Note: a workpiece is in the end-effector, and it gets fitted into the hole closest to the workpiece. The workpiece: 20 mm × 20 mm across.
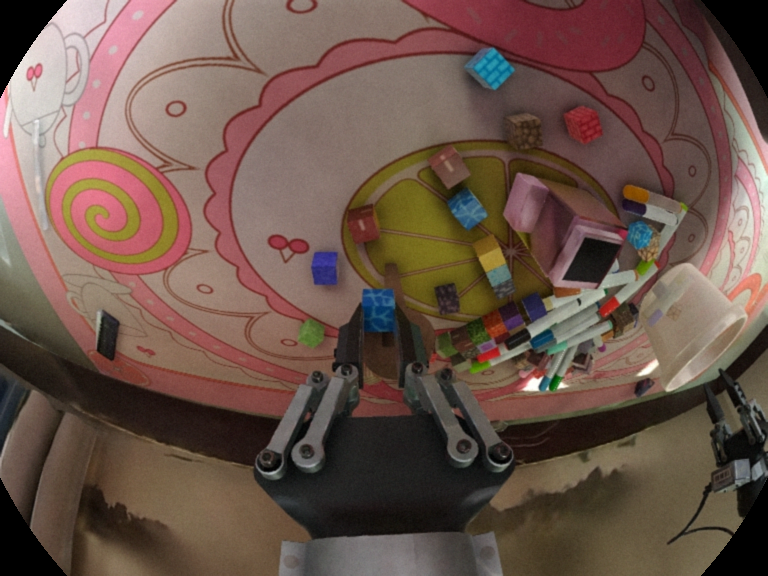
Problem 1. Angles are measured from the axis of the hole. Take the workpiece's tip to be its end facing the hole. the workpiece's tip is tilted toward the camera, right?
yes

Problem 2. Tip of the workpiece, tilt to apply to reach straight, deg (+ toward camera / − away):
-11°

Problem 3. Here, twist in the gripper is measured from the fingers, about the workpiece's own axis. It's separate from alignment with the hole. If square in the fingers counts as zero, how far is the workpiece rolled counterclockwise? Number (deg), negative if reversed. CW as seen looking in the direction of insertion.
-1

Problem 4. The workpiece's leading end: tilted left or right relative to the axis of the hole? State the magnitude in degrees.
1° right

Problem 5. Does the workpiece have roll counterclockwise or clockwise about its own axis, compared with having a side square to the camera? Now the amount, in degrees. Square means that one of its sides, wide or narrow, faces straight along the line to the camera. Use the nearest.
1° counterclockwise

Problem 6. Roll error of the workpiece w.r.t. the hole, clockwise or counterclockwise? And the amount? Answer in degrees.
1° clockwise
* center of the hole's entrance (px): (397, 333)
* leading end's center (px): (378, 322)
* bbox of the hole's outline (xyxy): [381, 321, 415, 347]
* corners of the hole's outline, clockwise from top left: (381, 322), (411, 321), (415, 346), (382, 347)
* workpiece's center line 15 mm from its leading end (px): (378, 303)
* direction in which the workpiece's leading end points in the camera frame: [-0.02, 0.85, 0.53]
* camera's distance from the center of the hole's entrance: 20.0 cm
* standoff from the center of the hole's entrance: 9.6 mm
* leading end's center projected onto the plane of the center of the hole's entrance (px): (377, 331)
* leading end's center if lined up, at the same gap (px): (398, 324)
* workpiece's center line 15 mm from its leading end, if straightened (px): (378, 306)
